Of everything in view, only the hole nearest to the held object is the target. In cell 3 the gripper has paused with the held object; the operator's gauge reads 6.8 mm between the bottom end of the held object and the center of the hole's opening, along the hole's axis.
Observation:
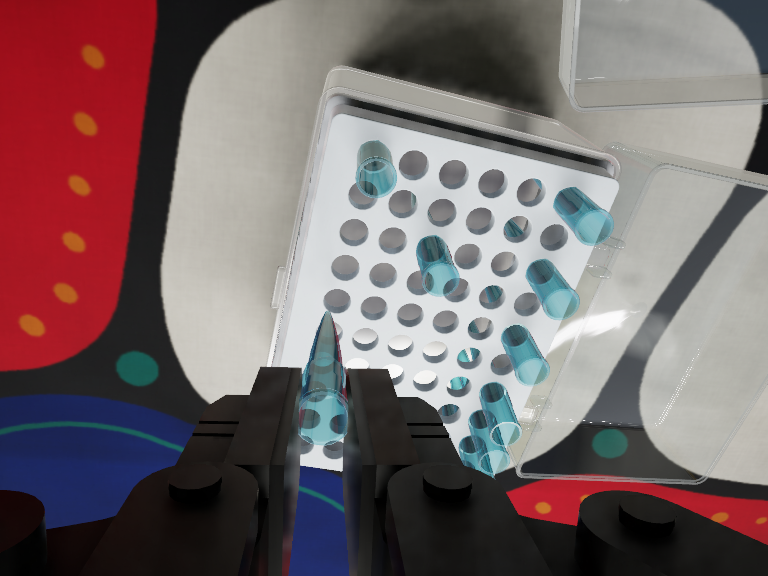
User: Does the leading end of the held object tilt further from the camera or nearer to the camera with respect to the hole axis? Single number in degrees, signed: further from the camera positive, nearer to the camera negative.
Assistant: 16
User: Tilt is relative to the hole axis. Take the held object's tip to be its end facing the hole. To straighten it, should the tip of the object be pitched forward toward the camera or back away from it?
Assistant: The tip should be pitched forward toward the camera.
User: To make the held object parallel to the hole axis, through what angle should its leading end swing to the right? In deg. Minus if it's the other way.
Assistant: 0
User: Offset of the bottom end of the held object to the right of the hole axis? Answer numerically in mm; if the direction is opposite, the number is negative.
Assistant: -2
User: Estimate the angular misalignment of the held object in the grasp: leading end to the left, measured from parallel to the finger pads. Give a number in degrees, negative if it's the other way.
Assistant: -1
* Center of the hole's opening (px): (337, 301)
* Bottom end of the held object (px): (327, 313)
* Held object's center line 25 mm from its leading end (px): (326, 338)
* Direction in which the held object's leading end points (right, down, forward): [-0.08, -0.19, 0.98]
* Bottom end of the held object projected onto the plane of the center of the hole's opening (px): (328, 301)
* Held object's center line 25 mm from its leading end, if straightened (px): (325, 366)
